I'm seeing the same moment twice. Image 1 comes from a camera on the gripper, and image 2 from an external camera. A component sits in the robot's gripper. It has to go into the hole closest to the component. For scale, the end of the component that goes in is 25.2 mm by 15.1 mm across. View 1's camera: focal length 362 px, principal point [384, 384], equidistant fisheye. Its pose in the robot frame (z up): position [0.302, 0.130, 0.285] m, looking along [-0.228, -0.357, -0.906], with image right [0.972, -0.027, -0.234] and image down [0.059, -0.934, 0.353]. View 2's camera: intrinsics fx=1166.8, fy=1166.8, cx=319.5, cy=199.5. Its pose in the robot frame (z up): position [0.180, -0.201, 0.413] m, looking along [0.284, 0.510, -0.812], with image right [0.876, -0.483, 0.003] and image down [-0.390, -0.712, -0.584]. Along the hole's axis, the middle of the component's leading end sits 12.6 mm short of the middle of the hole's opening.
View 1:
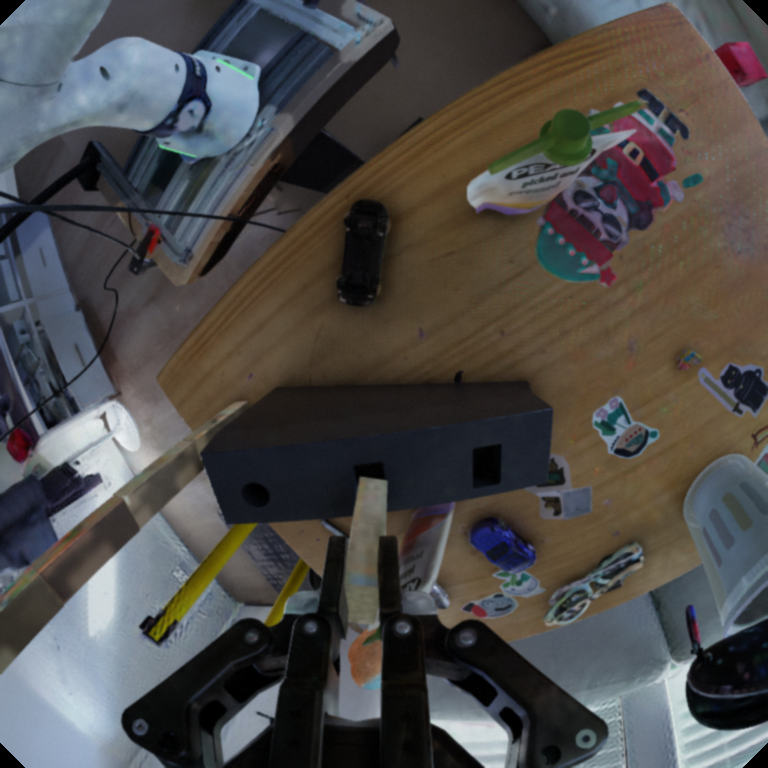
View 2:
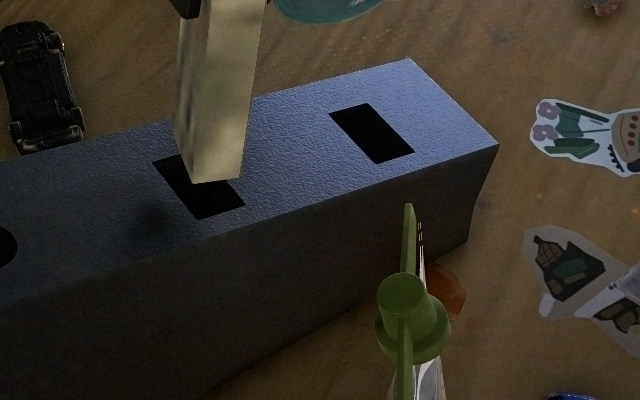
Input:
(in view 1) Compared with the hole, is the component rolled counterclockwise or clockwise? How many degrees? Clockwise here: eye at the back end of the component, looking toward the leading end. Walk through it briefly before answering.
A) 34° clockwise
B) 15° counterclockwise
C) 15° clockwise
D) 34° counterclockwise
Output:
Across its leading end, its midline runs from [356, 494] to [384, 499]
Matched to the hole, that would run from [356, 497] to [384, 496]
So it's rolled about 15° clockwise
Answer: C
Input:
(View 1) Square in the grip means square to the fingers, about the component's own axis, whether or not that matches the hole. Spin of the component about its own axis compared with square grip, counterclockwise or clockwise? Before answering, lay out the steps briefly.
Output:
Across its leading end, its midline runs from [356, 494] to [384, 499]
Square in the fingers, that would run from [356, 496] to [384, 496]
So it's rolled about 10° clockwise
Answer: Clockwise
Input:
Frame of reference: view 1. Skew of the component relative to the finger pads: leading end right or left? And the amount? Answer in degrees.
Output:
Right, 2°
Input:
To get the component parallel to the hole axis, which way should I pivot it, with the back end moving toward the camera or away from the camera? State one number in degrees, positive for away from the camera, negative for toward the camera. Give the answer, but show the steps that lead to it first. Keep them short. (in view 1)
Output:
Leading end at [370, 497]
50 mm back along its center line: [363, 560]
If it were straight, that would be at [373, 561]
The difference has a component of 0.3 px toward the camera
At about 1.59 px/mm, that's 0.3 / 1.59 = 0.2 mm
Its back end leans asin(0.2 / 50) = 0° that way
Answer: 0
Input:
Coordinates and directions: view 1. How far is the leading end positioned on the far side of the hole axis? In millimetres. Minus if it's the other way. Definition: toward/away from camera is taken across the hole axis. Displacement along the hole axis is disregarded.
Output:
0.1
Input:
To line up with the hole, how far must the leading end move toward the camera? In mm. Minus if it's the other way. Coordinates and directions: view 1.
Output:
0.1
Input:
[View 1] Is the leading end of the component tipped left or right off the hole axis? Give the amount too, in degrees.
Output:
Right, 5°
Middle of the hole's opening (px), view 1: [369, 484]
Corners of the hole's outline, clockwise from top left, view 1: [350, 465], [382, 461], [388, 501], [358, 505]
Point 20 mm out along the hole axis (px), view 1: [370, 504]
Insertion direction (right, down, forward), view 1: [-0.06, -0.29, 0.96]
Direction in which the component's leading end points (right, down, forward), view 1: [0.03, -0.29, 0.96]
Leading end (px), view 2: [205, 153]
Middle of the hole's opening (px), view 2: [198, 183]
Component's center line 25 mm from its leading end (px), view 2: [212, 89]
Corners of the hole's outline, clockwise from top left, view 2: [150, 161], [199, 148], [246, 205], [197, 220]
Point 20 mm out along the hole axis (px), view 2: [209, 134]
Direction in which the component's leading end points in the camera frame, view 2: [-0.15, 0.70, 0.70]
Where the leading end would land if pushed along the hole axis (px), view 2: [198, 183]
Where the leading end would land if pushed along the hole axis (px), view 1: [369, 484]
